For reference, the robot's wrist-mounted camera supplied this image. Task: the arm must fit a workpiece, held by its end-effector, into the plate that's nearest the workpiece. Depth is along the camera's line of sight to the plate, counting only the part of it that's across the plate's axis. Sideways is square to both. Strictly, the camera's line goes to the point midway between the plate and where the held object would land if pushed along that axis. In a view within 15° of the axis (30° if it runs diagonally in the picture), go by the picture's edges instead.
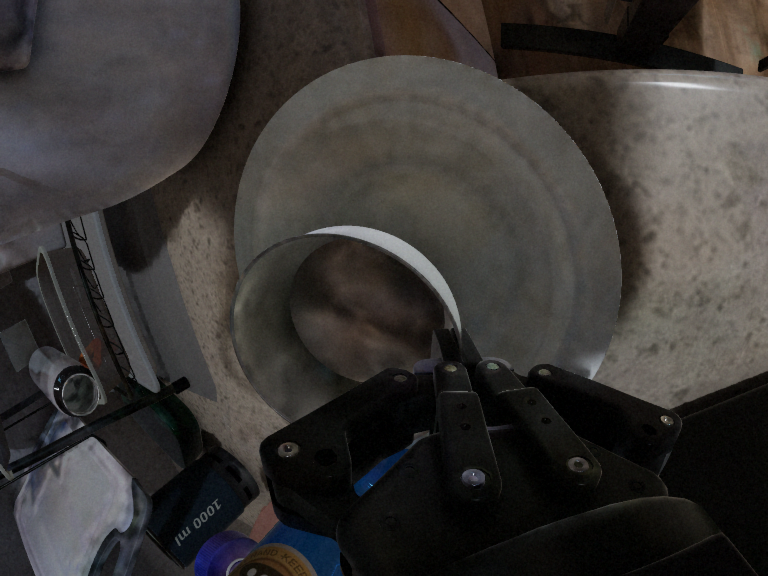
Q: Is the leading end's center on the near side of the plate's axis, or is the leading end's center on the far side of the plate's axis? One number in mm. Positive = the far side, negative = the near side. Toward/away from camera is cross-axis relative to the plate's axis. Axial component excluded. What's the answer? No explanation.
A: 16

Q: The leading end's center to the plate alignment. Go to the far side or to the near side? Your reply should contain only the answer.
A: Near side

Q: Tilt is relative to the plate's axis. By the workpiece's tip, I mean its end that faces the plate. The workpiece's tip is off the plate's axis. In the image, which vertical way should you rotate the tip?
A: Down

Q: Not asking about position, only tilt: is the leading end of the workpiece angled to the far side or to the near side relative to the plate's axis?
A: Far side

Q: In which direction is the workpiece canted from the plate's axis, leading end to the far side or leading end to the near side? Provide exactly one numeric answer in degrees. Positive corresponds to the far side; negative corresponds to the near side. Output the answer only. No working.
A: 10

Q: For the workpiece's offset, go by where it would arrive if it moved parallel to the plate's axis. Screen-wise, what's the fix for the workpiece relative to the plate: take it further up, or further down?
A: Take it further up on the screen.
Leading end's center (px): (363, 316)
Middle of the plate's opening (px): (386, 287)
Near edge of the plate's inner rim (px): (545, 155)
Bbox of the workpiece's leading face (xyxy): [287, 233, 448, 385]
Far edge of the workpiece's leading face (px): (313, 358)
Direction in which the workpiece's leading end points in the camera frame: [0.24, -0.37, 0.90]
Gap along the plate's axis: 12 mm
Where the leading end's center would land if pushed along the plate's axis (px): (373, 307)
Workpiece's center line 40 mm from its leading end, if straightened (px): (319, 353)
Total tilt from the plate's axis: 13°
